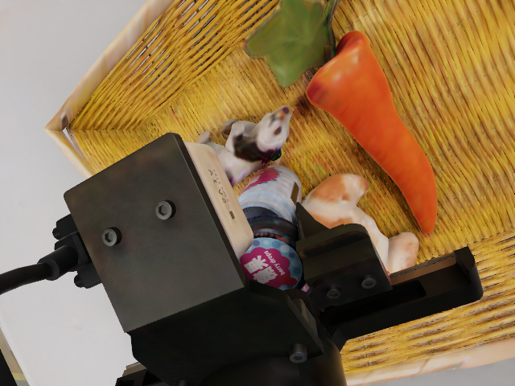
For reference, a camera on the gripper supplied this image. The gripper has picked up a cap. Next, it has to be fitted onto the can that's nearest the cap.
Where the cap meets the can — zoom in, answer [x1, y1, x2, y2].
[200, 160, 340, 300]
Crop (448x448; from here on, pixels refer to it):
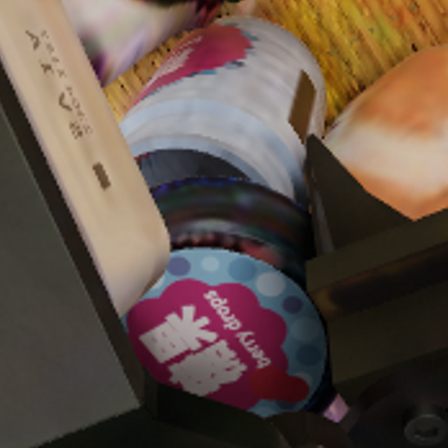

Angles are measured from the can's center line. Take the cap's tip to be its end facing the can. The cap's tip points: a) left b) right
a

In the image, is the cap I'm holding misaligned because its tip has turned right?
No

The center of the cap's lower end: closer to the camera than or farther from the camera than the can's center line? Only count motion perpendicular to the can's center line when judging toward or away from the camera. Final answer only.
farther

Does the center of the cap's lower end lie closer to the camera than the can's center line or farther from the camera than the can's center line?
farther

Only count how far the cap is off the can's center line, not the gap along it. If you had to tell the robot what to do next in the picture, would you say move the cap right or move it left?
I'd say move it left.

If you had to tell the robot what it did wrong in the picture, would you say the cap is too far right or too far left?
I'd say it's too far right.
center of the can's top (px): [183, 235]
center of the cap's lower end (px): [215, 292]
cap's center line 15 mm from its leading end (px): [209, 341]
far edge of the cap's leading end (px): [176, 391]
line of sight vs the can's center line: 31 deg
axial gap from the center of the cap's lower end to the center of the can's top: 4.6 mm
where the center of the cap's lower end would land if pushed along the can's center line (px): [219, 279]
